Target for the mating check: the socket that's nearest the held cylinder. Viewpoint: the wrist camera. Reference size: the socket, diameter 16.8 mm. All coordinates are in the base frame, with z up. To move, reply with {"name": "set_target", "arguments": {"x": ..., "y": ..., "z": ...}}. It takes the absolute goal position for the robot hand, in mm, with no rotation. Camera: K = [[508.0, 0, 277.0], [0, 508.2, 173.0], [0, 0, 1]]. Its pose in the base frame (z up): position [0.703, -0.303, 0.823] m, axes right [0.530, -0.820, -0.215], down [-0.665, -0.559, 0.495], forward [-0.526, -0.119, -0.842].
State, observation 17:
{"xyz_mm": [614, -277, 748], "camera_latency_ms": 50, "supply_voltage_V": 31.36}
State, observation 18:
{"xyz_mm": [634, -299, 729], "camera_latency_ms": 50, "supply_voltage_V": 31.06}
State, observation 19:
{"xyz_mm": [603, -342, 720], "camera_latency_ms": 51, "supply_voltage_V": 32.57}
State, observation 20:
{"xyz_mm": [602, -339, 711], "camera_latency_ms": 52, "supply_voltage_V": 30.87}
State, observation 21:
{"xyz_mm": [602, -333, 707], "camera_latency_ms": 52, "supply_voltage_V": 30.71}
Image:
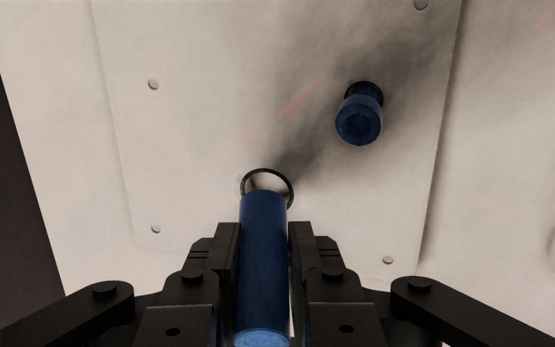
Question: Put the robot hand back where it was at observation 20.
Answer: {"name": "set_target", "arguments": {"x": 602, "y": -339, "z": 711}}
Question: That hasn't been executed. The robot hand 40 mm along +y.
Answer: {"name": "set_target", "arguments": {"x": 602, "y": -293, "z": 707}}
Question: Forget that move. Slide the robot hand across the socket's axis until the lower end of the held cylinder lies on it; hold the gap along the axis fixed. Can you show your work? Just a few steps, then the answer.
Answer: Now at [602, -333, 707]
Move by [-2, 0, 0]
x: 602 - 2 = 600
y: -333 + 0 = -333
z: 707 + 0 = 707
Final answer: {"name": "set_target", "arguments": {"x": 600, "y": -333, "z": 707}}
